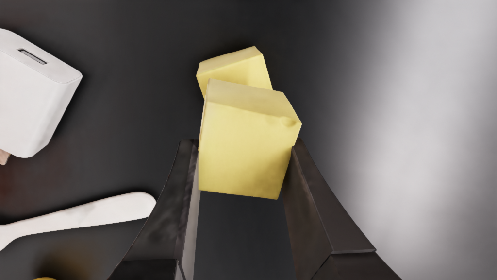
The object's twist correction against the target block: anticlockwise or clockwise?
The twist correction is anticlockwise.
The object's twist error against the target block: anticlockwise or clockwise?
The twist error is clockwise.
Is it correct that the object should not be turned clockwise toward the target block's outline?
Yes
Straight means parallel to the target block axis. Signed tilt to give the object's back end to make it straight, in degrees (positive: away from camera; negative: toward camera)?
-2.9°
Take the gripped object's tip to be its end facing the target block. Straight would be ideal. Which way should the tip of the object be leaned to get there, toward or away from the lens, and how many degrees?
Away from the lens, 2.9°
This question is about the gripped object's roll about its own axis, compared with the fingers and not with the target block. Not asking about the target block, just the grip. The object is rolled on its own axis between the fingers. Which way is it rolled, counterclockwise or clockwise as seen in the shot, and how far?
Clockwise, 9.5°
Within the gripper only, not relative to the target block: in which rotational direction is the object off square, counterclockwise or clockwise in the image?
Clockwise
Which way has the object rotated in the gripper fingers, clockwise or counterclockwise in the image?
Clockwise
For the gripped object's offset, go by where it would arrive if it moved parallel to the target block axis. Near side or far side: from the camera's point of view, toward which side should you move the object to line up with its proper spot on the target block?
Near side
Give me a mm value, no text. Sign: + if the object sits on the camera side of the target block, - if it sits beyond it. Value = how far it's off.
-6
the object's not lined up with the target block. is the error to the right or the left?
to the left
